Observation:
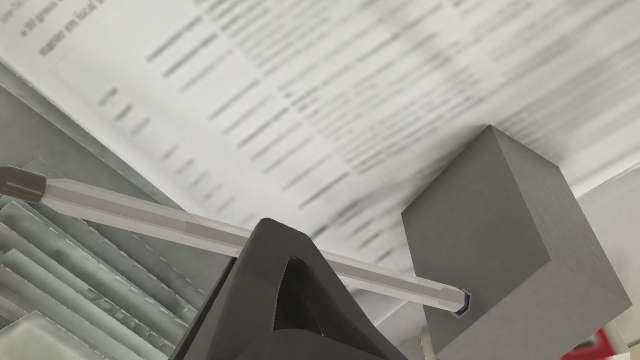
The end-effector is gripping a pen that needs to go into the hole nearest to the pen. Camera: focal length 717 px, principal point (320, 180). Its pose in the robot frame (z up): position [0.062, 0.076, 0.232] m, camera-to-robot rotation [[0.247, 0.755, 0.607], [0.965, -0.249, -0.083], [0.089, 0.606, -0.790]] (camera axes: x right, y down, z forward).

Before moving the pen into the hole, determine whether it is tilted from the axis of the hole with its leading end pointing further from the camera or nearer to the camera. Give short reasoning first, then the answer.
If it were straight, the pen would be seen about 52° from end-on
It's seen about 42° from end-on
Its tail end leans 52 - 42 = 10° nearer to the camera, so its leading end points further from the camera
Answer: Further

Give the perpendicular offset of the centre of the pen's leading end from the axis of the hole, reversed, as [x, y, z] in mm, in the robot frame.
[3.1, -3.7, -5.8]

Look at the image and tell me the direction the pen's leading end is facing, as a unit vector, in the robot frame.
[0.74, 0.64, -0.21]

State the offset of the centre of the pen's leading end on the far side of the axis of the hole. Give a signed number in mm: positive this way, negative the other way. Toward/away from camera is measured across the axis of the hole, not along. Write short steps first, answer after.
Leading end at (461, 301), hole at (460, 303)
Gap along the axis ≈ 6.2 mm
Pushed straight in, it lands at (475, 307)
Its miss has a component of 15.1 px nearer to the camera
Scale that way ≈ 2.02 px/mm
Offset = 15.1 / 2.02 = 7.5 mm
Answer: -7.5

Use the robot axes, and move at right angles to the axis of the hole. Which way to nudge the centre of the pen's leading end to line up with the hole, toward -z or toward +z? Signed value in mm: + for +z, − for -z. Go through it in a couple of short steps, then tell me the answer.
Move toward the bottom of the picture ≈ 0.7 mm, along [0.53, -0.63, 0.57]
Move further from the camera ≈ 7.5 mm, along [0.37, -0.43, -0.82]
z: 0.7 × 0.57 + 7.5 × -0.82 = -5.8 mm
Answer: -5.8
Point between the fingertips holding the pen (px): (273, 240)
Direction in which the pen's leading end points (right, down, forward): [0.78, 0.27, 0.57]
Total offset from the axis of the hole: 7.5 mm
